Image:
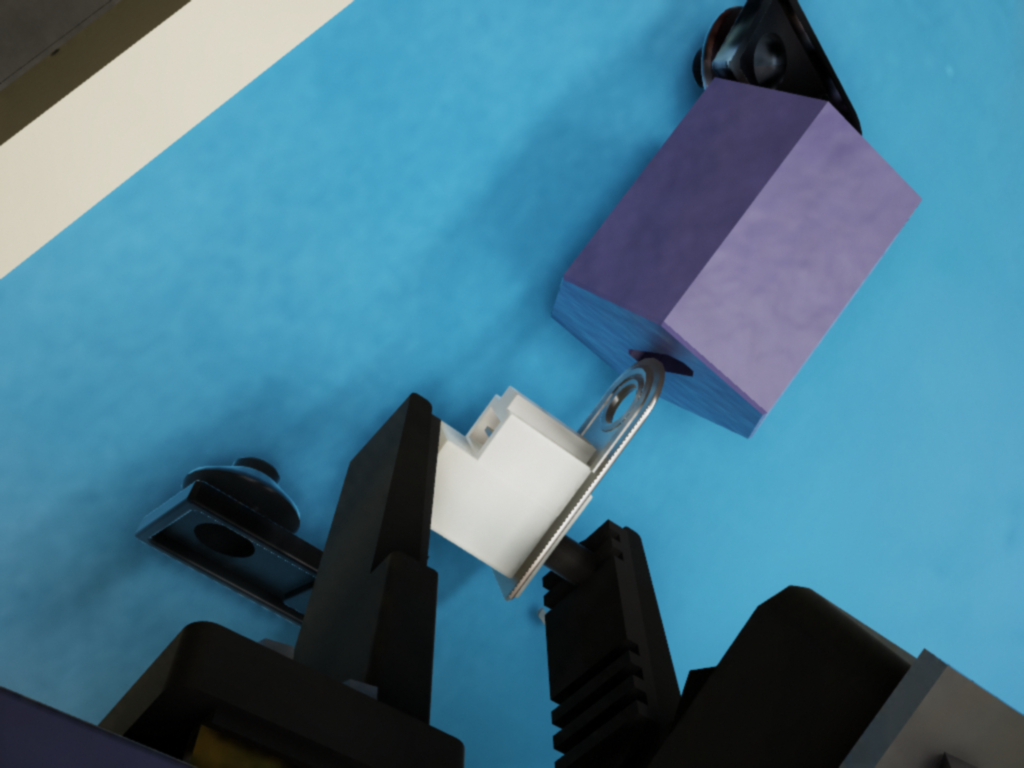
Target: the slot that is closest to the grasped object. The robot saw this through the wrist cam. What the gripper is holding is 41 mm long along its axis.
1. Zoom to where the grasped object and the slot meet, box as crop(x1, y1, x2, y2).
crop(470, 250, 790, 570)
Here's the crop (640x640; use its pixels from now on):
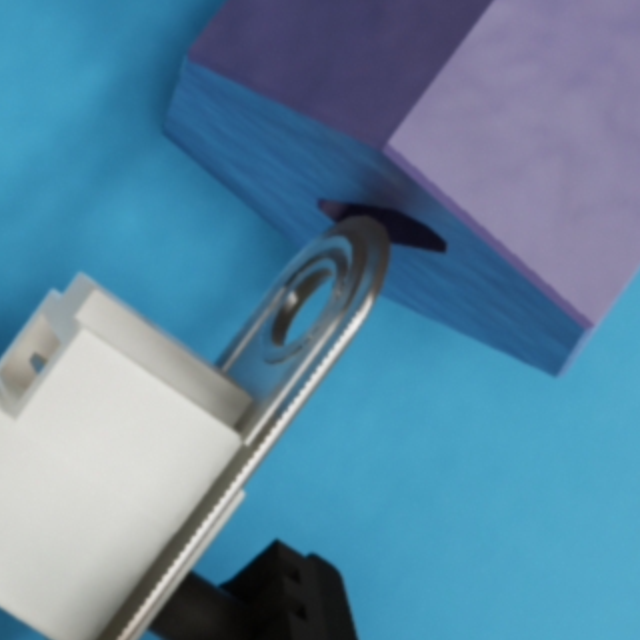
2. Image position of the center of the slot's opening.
(378, 224)
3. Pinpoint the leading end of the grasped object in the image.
(375, 220)
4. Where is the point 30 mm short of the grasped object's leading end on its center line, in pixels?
(138, 542)
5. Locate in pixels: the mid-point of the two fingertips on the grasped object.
(60, 504)
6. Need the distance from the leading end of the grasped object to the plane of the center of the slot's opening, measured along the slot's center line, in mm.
0 mm
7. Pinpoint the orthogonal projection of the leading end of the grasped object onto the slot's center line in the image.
(374, 228)
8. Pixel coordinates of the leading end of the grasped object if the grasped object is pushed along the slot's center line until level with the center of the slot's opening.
(379, 216)
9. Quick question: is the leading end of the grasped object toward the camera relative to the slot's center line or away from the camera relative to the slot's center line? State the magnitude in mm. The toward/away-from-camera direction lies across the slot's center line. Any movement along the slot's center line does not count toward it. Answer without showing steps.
toward, 3 mm
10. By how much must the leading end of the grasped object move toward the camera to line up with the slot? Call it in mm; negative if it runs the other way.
-3
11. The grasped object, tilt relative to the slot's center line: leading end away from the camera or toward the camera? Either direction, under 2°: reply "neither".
toward
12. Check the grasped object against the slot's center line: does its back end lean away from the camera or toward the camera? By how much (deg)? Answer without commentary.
away, 9°
